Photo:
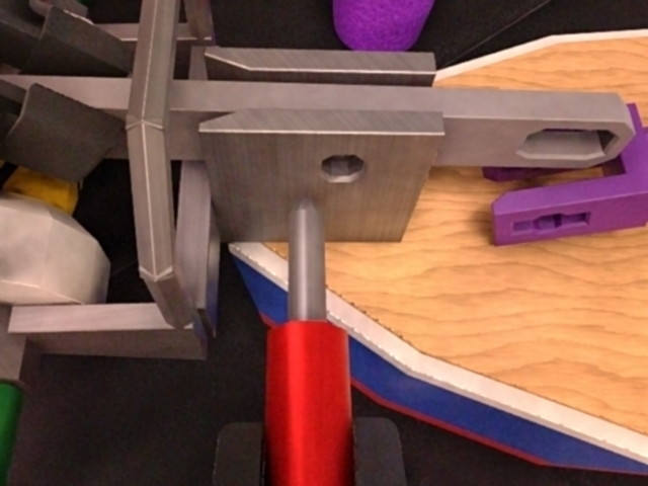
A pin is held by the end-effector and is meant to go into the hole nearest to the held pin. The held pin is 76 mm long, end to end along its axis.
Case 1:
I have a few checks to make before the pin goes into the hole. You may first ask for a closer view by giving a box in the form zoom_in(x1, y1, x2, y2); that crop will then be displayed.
zoom_in(230, 130, 420, 320)
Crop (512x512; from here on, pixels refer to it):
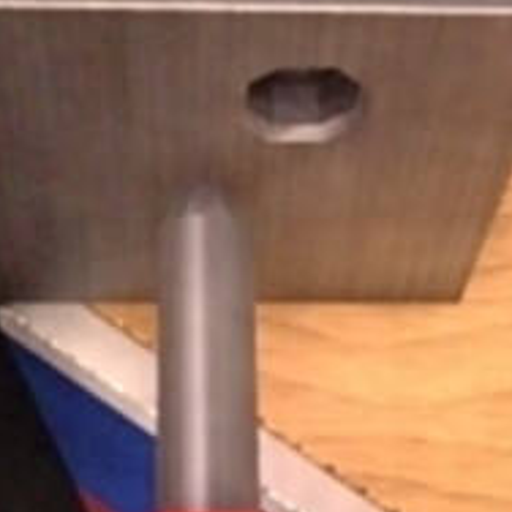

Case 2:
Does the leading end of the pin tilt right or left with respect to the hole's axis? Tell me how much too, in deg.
0°

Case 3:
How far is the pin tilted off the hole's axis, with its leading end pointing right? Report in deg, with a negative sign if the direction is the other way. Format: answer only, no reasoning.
0

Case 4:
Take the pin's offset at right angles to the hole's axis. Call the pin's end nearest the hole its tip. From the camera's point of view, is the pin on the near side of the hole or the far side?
The far side.

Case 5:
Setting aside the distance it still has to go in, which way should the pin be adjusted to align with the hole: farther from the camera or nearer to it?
Nearer

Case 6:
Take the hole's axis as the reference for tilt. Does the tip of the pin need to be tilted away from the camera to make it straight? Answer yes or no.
no

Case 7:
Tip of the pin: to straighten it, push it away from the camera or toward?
Toward

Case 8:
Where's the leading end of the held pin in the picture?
(204, 193)

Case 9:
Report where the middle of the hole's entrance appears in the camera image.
(303, 104)

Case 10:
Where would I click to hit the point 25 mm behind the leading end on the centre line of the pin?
(207, 455)

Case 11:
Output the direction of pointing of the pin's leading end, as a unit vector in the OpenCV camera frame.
[-0.02, -0.86, 0.51]

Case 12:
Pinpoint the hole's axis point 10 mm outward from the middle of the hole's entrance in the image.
(308, 211)

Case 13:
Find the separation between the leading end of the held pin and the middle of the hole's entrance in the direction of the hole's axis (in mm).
3.0 mm

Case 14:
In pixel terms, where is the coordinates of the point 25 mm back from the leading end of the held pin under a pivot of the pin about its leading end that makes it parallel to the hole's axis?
(208, 466)

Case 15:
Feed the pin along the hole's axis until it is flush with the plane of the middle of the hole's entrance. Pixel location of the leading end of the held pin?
(204, 163)
